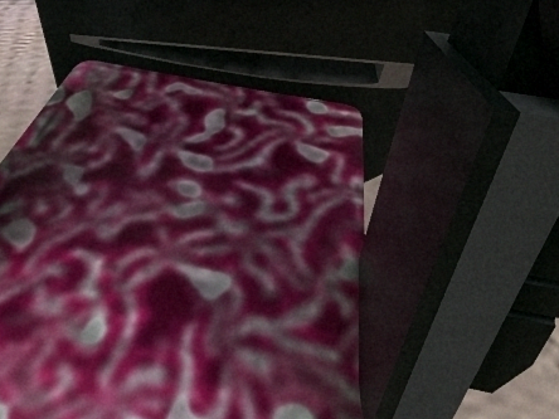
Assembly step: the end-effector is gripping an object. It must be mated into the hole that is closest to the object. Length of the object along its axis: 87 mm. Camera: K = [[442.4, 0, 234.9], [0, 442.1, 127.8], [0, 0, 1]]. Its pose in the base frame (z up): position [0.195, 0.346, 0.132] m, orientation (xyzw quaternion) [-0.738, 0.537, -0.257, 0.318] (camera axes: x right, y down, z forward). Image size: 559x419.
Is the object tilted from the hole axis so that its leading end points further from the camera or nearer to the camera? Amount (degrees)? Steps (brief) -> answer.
Leading end at (217, 82)
50 mm back along its center line: (127, 328)
If it were straight, that would be at (151, 325)
The difference has a component of 10.2 px further from the camera
At about 3.44 px/mm, that's 10.2 / 3.44 = 3.0 mm
Its tail end leans asin(3.0 / 50) = 3° that way, so its leading end points nearer to the camera
=> Nearer, 3°

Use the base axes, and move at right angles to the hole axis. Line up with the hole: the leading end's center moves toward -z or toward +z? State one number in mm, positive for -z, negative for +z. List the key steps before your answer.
Move to the right ≈ 3.1 mm, along [0.16, -0.97, -0.18]
Move further from the camera ≈ 2.0 mm, along [-0.03, 0.17, -0.98]
z: 3.1 × -0.18 + 2.0 × -0.98 = -2.5 mm
=> 2.5

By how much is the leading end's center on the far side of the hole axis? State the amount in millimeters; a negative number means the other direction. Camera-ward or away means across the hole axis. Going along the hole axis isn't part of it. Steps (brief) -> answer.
Leading end at (217, 82), hole at (237, 63)
Gap along the axis ≈ 11.8 mm
Pushed straight in, it lands at (225, 52)
Its miss has a component of 7.6 px nearer to the camera
Scale that way ≈ 3.75 px/mm
Offset = 7.6 / 3.75 = 2.0 mm
=> -2.0

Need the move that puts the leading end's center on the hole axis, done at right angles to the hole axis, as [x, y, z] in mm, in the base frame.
[0.4, -2.6, -2.5]

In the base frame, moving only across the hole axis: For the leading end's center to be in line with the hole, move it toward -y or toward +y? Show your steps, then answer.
Move to the right ≈ 3.1 mm, along [0.16, -0.97, -0.18]
Move further from the camera ≈ 2.0 mm, along [-0.03, 0.17, -0.98]
y: 3.1 × -0.97 + 2.0 × 0.17 = -2.7 mm
=> -y

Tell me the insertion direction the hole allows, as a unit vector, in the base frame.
[0.99, 0.17, 0.00]

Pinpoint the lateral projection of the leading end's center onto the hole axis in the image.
(229, 94)
